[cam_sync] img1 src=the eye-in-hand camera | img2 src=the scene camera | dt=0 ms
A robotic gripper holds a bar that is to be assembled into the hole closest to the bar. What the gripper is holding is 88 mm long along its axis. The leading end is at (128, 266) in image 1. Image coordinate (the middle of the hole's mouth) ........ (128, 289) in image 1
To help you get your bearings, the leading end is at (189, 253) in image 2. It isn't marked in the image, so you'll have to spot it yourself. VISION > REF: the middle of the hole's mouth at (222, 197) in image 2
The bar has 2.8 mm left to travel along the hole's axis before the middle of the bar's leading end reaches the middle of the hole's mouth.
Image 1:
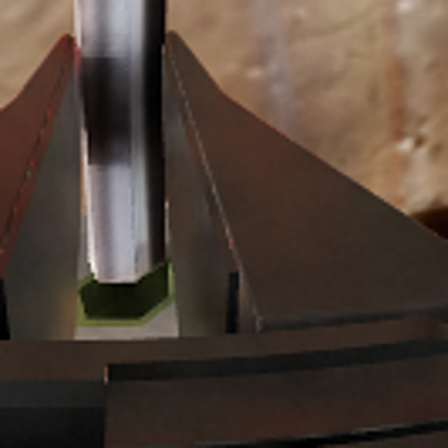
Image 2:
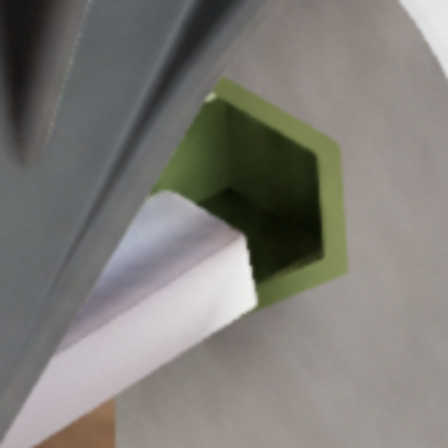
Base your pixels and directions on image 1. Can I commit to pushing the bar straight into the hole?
No. Swing the bar's tail end 3 degrees to the near side, pivoting on its leading end. Move the bar 3 mm to the near side. Then push it straight in.
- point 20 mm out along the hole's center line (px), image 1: (125, 210)
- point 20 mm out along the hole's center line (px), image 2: (4, 307)
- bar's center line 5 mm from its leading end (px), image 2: (138, 283)
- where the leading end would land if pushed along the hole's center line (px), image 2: (217, 238)
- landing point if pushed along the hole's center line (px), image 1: (128, 276)
